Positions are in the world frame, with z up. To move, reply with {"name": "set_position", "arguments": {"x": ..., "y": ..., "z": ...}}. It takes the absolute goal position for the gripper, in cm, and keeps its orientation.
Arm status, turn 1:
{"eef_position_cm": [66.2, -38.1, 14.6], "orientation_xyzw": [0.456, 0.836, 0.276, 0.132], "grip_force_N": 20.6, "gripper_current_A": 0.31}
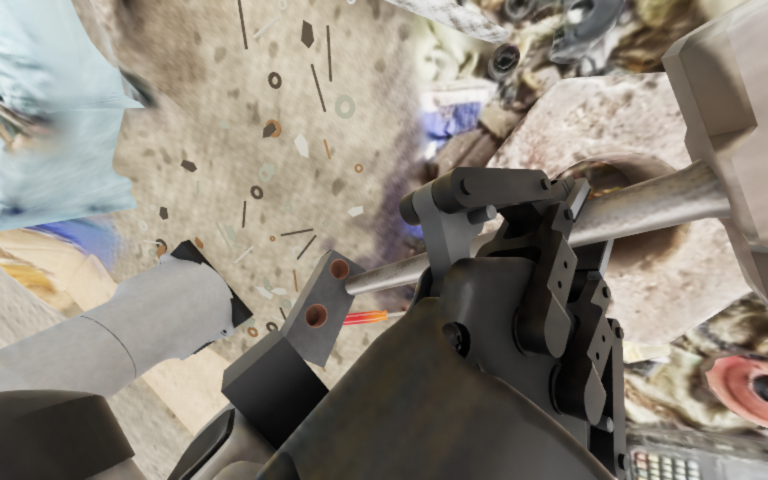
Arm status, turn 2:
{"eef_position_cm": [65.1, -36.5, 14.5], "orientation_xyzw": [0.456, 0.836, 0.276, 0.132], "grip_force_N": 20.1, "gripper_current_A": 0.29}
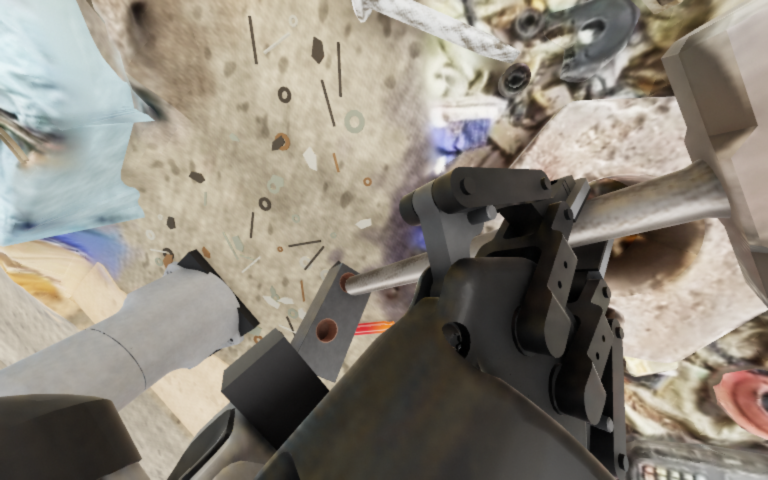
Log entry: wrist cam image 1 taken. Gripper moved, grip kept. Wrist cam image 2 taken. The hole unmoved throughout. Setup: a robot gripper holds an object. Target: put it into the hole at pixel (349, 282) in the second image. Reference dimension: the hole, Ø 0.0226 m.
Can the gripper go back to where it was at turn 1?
{"name": "set_position", "arguments": {"x": 66.2, "y": -38.1, "z": 14.6}}
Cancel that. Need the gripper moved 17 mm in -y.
{"name": "set_position", "arguments": {"x": 65.1, "y": -38.2, "z": 14.5}}
